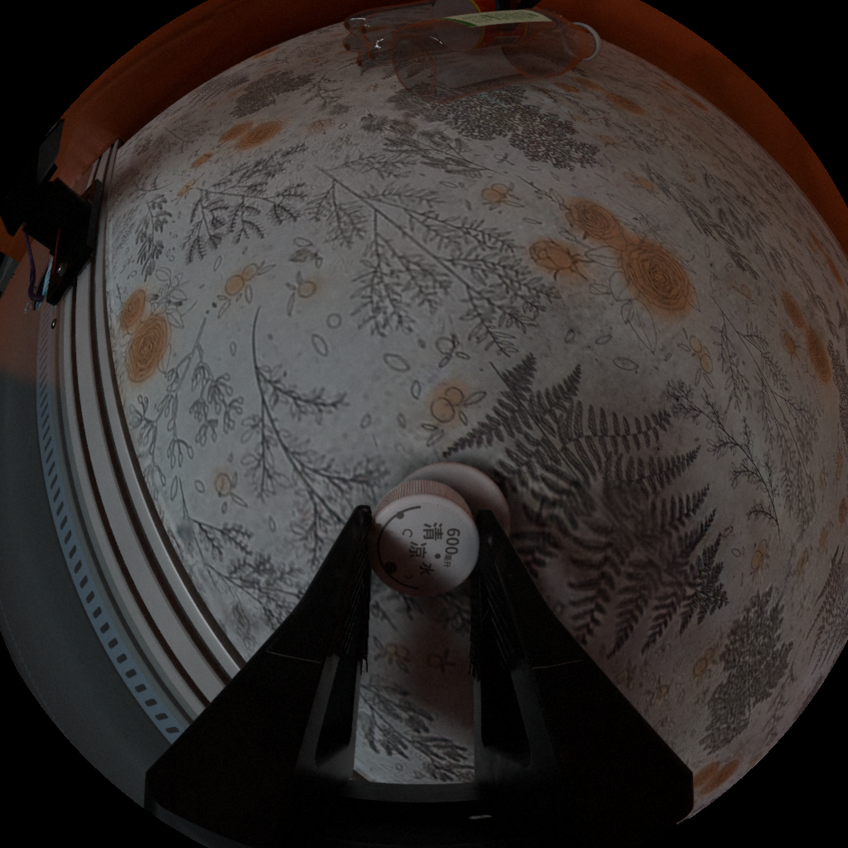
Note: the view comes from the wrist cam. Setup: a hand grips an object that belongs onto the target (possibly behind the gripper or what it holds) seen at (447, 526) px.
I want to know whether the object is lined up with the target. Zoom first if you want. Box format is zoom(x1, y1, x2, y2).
zoom(240, 340, 560, 660)
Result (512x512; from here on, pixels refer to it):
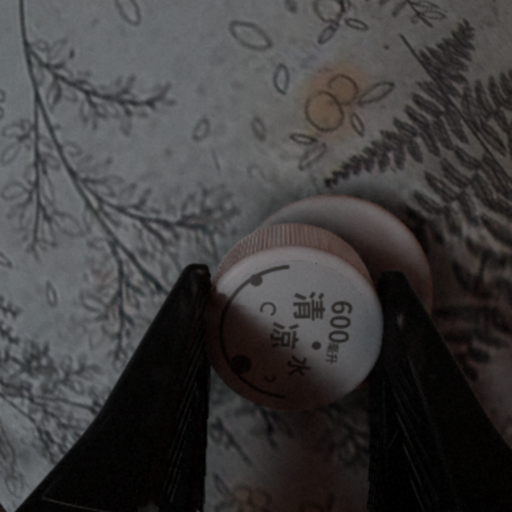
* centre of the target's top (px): (332, 297)
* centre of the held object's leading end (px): (291, 302)
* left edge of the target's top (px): (229, 295)
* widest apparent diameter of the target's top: 204 px
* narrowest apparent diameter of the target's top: 197 px
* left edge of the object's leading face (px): (210, 302)
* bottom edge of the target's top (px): (331, 394)
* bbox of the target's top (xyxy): [230, 195, 433, 393]
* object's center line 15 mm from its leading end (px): (293, 334)
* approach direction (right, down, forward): [0.06, 0.15, 0.99]
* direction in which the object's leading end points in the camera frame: [-0.02, -0.02, 1.00]
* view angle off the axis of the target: 9 degrees
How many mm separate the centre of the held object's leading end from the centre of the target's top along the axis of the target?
Hard to tell from nearly end-on: probably 0 to 6 mm. A look from the side would settle it.
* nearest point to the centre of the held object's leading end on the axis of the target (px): (332, 300)
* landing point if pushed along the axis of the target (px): (293, 299)
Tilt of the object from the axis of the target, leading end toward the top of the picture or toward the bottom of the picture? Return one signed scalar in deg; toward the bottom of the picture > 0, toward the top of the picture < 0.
-10
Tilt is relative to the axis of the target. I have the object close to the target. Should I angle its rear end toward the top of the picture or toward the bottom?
Top
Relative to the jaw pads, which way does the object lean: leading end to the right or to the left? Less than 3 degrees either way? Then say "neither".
neither
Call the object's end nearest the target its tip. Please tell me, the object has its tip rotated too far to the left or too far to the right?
Too far to the left.
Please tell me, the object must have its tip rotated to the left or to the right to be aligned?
To the right.
